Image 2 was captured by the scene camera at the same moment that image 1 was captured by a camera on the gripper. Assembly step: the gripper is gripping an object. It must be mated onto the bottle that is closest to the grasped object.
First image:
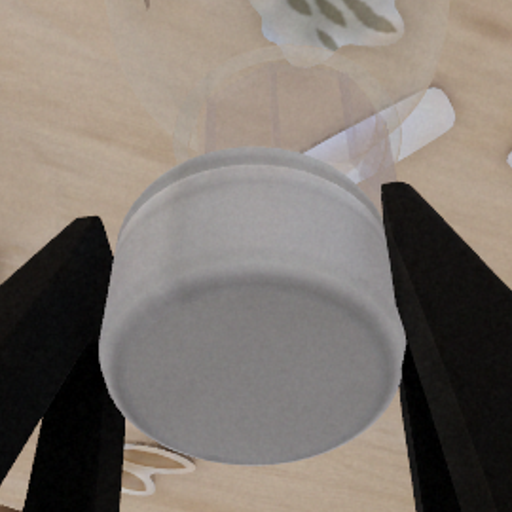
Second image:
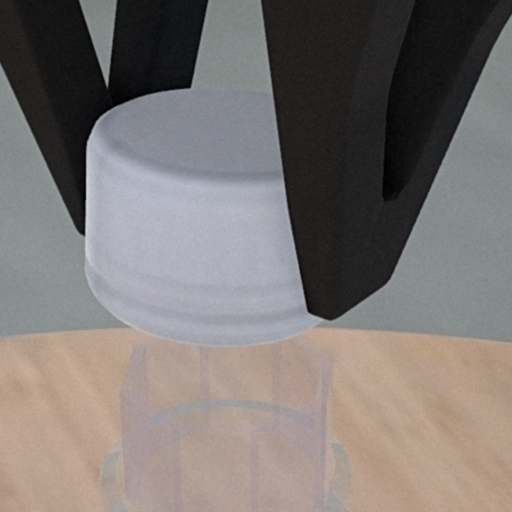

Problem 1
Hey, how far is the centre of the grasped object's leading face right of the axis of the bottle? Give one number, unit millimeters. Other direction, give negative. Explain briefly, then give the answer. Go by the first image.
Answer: Leading end at (253, 247), bottle at (296, 224)
Gap along the axis ≈ 7.6 mm
Pushed straight on, it lands at (252, 203)
Its miss has a component of 43.1 px left
Scale that way ≈ 7.88 px/mm
Offset = 43.1 / 7.88 = 5.5 mm
Answer: -5.5
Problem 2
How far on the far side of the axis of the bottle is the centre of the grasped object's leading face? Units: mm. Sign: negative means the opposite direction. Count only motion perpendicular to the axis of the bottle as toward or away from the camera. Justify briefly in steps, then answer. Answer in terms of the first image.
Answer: The first image: leading end at (253, 247), bottle at (296, 224)
The second image: leading end at (215, 292), bottle at (227, 373)
Let g be the gap along the axis, d the offset away from the first image's camera, and s the offset to the right in the first image
s ≈ -5.5 mm
In the first image it looks 2.4 mm out along the axis: 0.72 g + 0.69 d + 0.02 s = 2.4
In the second image it looks 10.1 mm out along the axis: 0.82 g - 0.43 d - 0.37 s = 10.1
Solving: g = 7.6 mm, d = -4.3 mm
Answer: -4.3
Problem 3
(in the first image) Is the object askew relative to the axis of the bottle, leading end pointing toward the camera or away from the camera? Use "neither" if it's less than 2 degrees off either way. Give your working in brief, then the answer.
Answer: If it were straight, the object would be seen about 47° from end-on
It's seen about 40° from end-on
Its back end leans 47 - 40 = 7° toward the camera, so its leading end points away from the camera
Answer: Away
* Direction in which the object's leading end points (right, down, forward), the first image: [0.09, -0.64, 0.76]
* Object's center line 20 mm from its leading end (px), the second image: (224, 142)
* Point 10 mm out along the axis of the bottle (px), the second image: (226, 304)
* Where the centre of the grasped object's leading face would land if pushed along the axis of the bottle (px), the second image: (216, 343)
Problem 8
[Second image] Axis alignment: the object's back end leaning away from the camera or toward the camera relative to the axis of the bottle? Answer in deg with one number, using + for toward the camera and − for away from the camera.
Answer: -5
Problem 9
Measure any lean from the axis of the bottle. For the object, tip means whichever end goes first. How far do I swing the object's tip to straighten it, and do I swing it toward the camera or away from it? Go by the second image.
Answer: 5°, away from the camera
